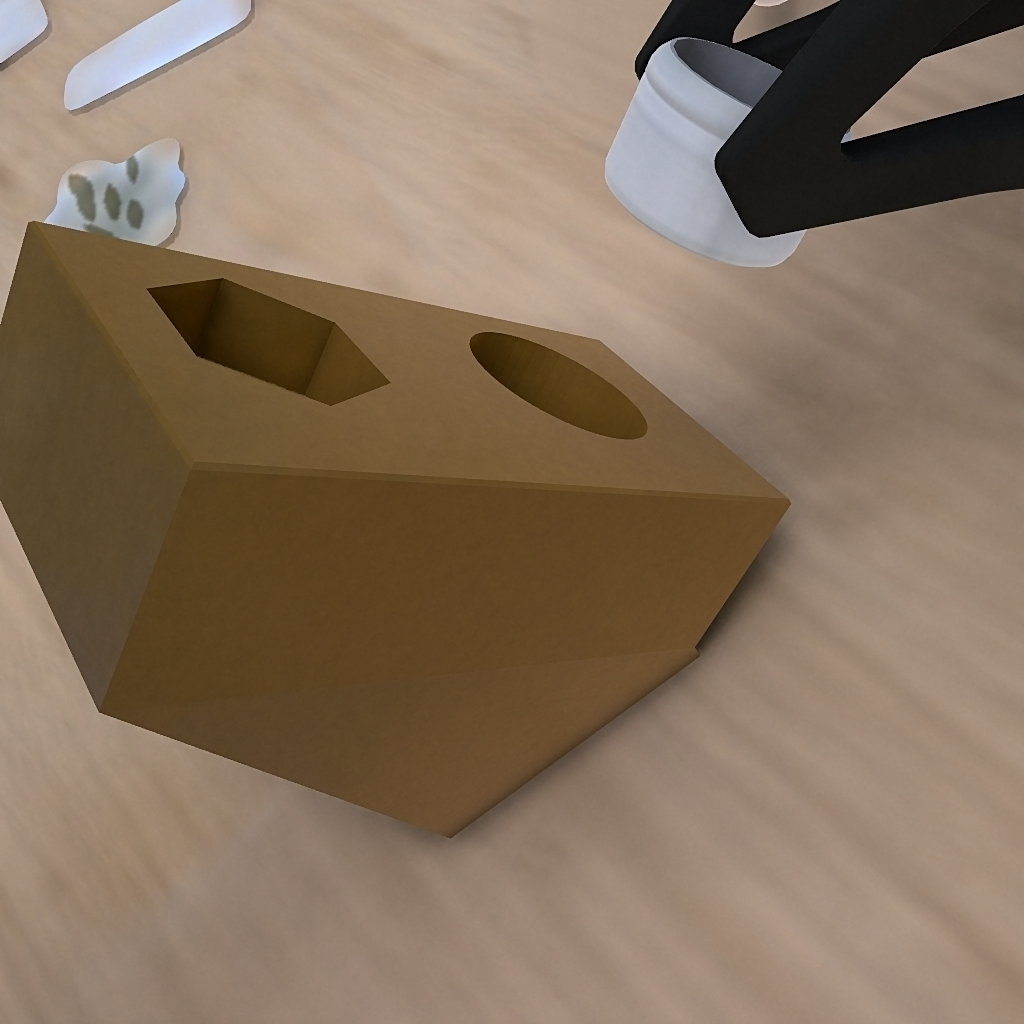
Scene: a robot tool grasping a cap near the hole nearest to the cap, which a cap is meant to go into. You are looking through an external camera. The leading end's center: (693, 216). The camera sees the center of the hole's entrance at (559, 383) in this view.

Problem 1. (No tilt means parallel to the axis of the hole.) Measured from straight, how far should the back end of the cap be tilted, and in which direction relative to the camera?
13°, away from the camera
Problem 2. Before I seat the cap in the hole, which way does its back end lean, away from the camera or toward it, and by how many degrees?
Toward the camera, by 13 degrees.
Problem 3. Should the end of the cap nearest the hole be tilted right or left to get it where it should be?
left
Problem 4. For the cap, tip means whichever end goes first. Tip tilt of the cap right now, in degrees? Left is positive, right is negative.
-2°
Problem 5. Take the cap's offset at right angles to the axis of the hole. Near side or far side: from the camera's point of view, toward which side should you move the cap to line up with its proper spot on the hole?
Far side
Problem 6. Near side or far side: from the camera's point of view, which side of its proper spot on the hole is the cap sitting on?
Near side
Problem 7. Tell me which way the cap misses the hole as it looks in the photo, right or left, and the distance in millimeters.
Right, 6.4 millimeters
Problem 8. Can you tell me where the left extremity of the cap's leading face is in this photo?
(603, 171)
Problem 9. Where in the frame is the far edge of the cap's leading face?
(707, 186)
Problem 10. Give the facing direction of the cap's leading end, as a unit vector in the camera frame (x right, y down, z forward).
[-0.35, 0.72, 0.61]
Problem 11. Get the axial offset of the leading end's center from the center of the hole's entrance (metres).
0.0360
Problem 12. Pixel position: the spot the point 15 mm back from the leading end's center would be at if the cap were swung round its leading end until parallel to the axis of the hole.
(743, 125)
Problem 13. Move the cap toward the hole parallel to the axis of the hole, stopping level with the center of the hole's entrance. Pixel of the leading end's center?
(587, 409)
